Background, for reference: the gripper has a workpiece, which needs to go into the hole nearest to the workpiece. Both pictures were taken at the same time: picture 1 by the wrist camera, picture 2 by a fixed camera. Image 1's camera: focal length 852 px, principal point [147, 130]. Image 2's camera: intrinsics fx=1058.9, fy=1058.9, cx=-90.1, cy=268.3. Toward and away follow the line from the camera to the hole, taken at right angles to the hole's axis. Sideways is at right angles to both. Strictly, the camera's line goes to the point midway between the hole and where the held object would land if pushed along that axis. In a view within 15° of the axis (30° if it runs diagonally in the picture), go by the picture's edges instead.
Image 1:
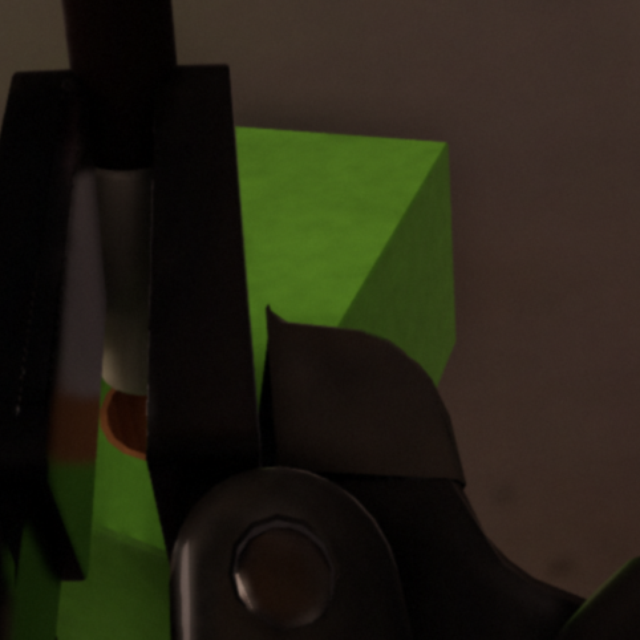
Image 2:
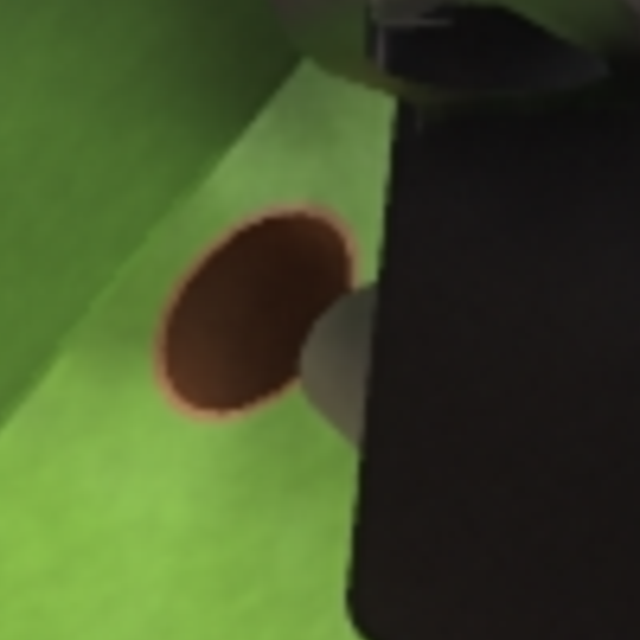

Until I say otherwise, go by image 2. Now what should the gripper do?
Tilt the workpiece's rear end 5 degrees up in the image and 5 degrees farther from the camera, pivoting on its leading end. Move the workpiece 0.25 cm down in the image. Then guide it straight in.
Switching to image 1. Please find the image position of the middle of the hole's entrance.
[174, 404]
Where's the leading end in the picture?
[145, 368]
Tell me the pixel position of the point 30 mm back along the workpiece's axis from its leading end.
[129, 100]
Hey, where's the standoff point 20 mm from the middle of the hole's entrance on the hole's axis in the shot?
[143, 250]
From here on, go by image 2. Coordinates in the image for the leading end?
[364, 343]
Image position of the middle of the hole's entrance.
[259, 316]
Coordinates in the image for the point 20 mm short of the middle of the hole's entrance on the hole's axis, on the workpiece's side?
[511, 502]
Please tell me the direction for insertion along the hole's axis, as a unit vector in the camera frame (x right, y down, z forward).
[-0.39, -0.45, 0.81]
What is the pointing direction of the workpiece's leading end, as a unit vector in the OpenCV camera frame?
[-0.27, -0.48, 0.84]
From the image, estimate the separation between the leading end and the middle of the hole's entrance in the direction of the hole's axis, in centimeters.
0.68 cm
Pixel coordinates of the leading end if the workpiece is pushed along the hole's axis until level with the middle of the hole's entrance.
[290, 292]
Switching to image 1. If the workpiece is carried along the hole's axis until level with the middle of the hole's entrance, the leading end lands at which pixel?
[156, 417]
